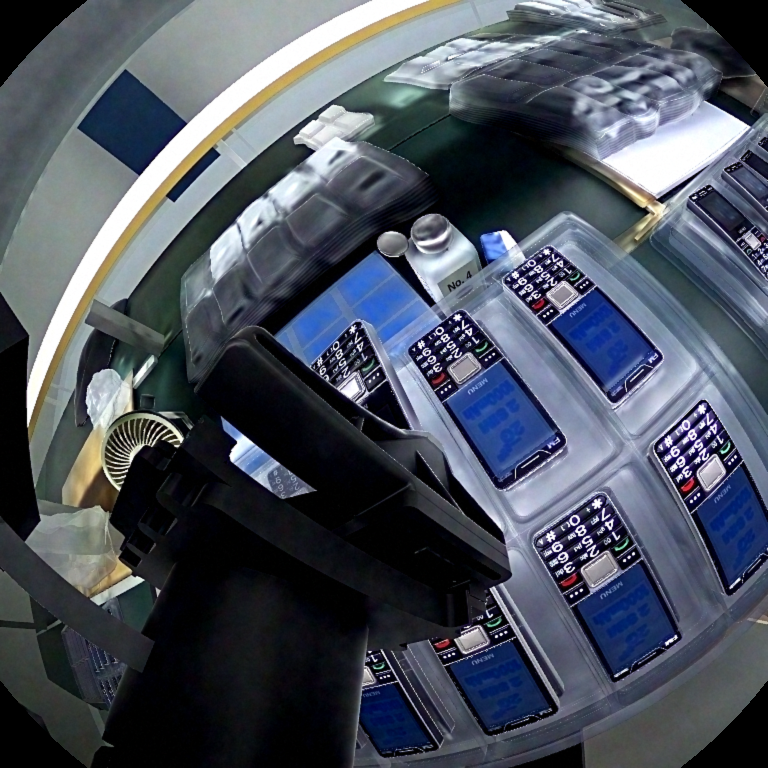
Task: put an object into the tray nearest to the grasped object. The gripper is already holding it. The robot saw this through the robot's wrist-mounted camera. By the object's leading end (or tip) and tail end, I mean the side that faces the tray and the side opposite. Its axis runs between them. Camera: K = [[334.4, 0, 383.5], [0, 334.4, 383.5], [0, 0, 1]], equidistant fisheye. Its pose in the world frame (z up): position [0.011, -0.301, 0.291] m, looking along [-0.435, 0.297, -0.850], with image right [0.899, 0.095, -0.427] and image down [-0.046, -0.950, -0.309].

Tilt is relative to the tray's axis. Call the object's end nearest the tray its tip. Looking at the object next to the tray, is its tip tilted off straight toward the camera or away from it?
Its tip is tilted off toward the camera.
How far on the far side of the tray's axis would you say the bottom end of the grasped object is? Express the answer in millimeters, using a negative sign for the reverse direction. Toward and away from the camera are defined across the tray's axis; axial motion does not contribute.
6
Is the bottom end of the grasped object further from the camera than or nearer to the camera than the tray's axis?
further
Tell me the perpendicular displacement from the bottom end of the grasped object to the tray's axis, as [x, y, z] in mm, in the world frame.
[0.5, -23.2, 0.0]
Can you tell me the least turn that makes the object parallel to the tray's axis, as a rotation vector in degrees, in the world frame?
[-3, 12, 0]
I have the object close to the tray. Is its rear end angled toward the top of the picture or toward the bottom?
Bottom
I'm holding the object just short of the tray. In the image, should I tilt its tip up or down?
Down
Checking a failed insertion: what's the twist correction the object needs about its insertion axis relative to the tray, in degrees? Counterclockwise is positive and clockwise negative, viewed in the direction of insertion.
4.2°
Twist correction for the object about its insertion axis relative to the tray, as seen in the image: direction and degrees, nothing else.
counterclockwise 4.2°
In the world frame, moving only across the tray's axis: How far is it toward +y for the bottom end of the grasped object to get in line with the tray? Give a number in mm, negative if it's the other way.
-23
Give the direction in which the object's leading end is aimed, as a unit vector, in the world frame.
[0.22, 0.06, -0.97]
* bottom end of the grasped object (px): (377, 423)
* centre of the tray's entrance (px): (396, 468)
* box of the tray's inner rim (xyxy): [310, 349, 512, 595]
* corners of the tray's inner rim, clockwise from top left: (310, 415), (396, 349), (512, 533), (395, 595)
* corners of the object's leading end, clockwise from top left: (324, 372), (373, 325), (456, 495), (382, 535)
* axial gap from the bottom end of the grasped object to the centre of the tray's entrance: 31 mm
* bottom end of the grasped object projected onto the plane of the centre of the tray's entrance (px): (399, 433)
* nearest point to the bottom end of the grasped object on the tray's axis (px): (374, 463)
